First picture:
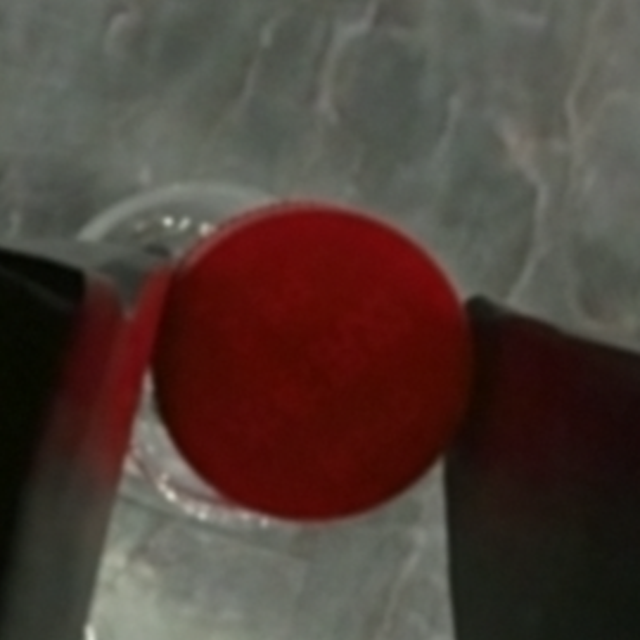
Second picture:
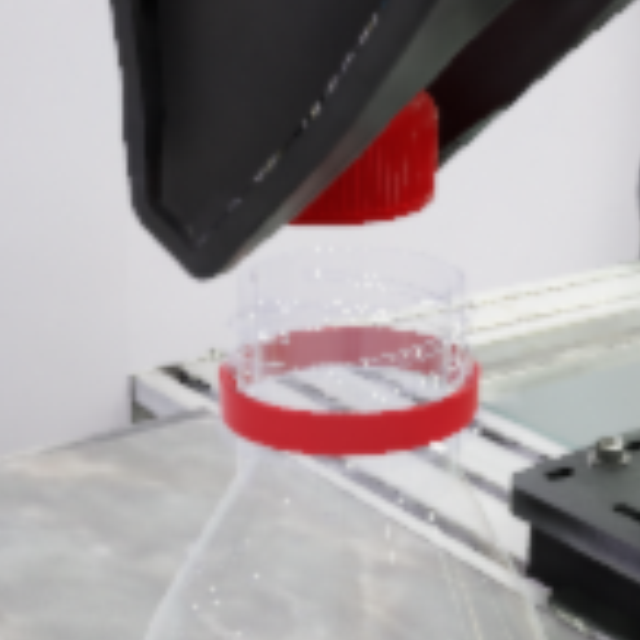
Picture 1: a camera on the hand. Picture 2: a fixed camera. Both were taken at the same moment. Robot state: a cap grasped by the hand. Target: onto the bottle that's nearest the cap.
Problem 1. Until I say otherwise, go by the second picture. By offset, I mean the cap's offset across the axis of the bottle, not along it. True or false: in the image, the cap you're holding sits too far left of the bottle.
True
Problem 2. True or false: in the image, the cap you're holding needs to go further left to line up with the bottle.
False
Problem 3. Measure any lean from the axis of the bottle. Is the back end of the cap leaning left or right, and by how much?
Right, 2°
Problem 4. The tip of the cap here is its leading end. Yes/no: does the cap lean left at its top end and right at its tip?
no
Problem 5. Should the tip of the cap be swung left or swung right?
It should be swung right.
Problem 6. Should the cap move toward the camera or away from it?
toward
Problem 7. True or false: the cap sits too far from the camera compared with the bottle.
True
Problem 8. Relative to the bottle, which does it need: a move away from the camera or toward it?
toward
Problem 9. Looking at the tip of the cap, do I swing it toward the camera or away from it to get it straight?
Toward
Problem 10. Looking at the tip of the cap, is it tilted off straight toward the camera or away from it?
Away
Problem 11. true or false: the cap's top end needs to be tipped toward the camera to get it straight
false
